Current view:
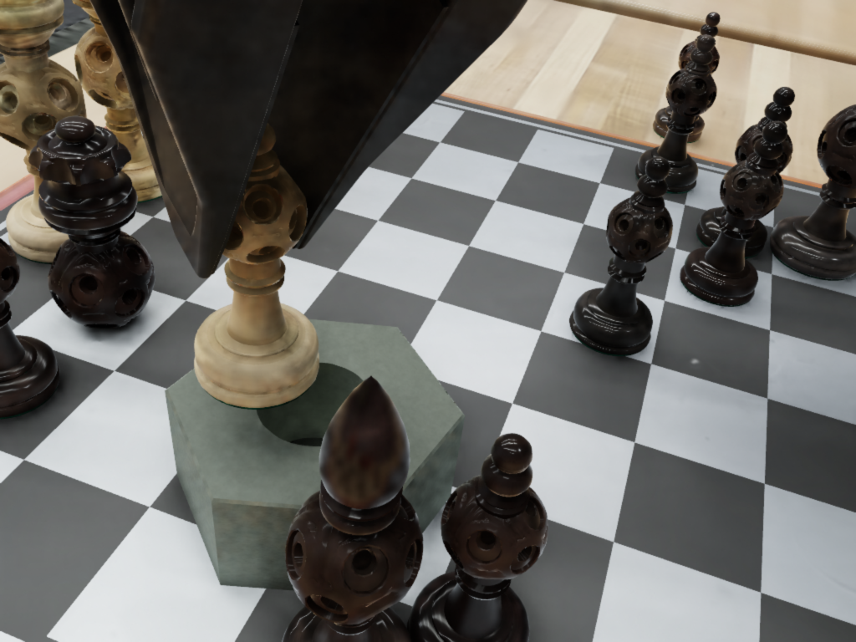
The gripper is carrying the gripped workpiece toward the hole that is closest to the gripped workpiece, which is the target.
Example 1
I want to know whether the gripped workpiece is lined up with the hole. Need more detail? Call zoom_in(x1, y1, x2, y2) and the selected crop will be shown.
zoom_in(0, 40, 520, 560)
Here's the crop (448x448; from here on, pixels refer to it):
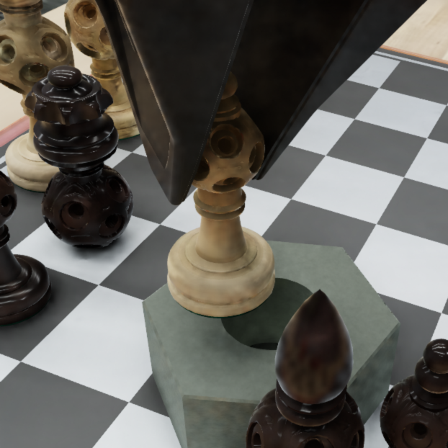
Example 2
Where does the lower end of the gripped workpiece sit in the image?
(222, 282)
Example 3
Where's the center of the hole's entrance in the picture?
(272, 311)
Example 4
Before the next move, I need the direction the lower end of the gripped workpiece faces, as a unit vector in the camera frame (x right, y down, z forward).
[-0.10, 0.77, 0.62]
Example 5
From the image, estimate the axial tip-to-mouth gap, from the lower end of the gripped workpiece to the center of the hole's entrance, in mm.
15.9
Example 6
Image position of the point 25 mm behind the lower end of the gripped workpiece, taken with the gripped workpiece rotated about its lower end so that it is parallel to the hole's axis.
(219, 208)
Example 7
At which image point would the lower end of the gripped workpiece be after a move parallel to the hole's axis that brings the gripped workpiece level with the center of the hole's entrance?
(224, 323)
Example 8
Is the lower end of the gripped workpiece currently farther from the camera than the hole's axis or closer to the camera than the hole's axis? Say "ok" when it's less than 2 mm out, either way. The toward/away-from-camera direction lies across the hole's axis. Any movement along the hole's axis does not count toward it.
Closer
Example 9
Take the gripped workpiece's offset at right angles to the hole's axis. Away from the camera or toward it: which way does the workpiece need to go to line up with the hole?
away
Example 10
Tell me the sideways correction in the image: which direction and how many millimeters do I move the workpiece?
Right, 13.7 mm
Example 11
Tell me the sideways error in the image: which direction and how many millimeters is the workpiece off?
Left, 13.7 mm
